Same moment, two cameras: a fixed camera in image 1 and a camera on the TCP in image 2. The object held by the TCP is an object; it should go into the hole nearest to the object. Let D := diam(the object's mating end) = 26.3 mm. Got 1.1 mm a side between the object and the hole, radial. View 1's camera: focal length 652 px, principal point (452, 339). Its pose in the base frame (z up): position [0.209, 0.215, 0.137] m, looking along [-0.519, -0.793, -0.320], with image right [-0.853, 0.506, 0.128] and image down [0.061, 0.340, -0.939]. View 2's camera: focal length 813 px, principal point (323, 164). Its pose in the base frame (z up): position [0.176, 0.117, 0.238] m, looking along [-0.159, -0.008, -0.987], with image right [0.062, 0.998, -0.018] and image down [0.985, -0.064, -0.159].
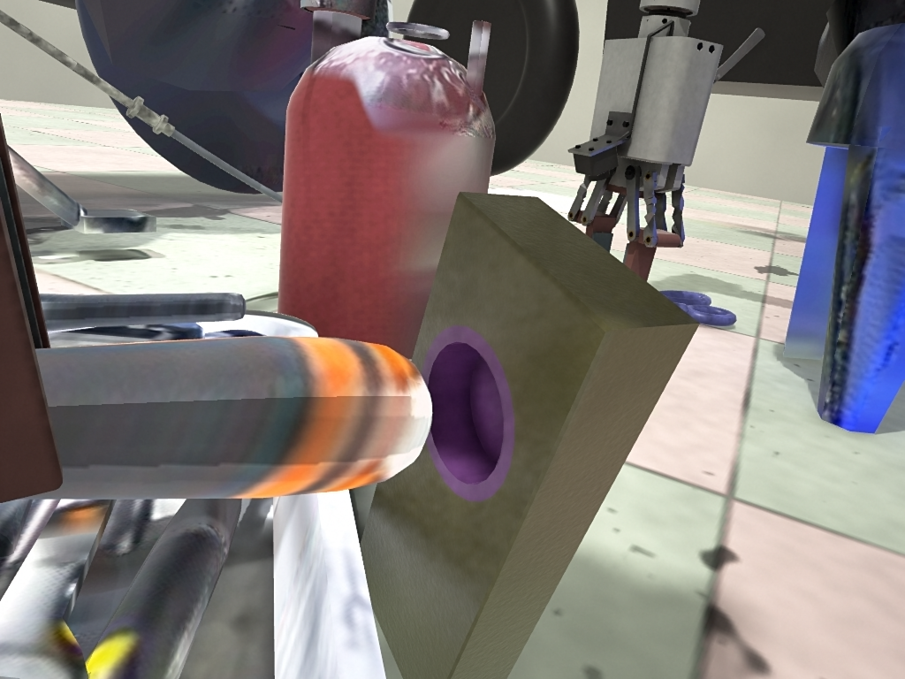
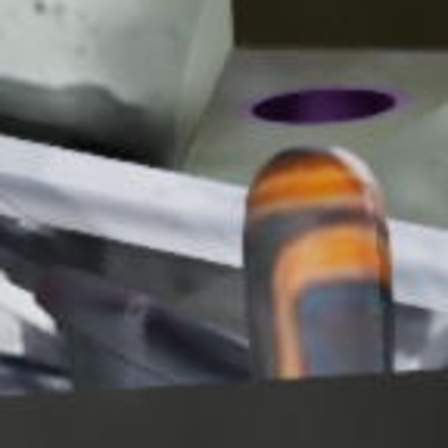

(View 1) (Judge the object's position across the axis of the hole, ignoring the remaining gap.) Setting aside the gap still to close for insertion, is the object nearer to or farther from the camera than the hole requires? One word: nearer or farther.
farther
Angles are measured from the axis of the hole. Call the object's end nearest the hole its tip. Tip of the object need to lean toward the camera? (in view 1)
Yes
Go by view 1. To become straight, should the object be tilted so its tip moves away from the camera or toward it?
It should be tilted so its tip moves toward the camera.
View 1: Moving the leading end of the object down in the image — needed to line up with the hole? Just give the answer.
yes
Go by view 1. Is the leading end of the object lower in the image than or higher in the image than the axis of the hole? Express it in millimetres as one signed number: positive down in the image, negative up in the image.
-1.5
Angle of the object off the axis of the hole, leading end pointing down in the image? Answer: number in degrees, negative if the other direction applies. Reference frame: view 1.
5.0
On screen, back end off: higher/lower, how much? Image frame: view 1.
Higher, 5.0°
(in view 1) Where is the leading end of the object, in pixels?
(418, 411)
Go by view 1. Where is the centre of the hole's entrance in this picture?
(461, 412)
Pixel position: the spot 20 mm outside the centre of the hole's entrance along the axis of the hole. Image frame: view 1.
(370, 425)
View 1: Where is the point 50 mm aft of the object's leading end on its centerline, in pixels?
(142, 419)
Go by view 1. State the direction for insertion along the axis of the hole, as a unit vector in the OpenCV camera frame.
[0.85, -0.06, 0.52]
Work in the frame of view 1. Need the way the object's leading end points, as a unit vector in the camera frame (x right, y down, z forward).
[0.83, 0.03, 0.55]
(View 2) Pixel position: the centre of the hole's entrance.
(323, 107)
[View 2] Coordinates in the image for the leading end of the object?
(310, 150)
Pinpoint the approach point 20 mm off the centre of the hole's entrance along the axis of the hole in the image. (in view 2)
(330, 208)
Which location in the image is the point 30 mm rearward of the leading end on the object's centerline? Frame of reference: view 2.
(319, 305)
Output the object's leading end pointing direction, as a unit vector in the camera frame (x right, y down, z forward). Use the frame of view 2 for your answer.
[-0.06, -0.96, 0.26]
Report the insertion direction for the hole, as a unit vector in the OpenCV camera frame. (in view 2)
[-0.06, -0.99, 0.16]
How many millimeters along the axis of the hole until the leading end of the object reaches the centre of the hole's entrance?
8.3 mm
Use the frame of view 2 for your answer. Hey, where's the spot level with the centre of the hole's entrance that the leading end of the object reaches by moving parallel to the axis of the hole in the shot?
(308, 108)
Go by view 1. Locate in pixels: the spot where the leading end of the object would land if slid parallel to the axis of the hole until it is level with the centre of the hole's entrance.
(453, 406)
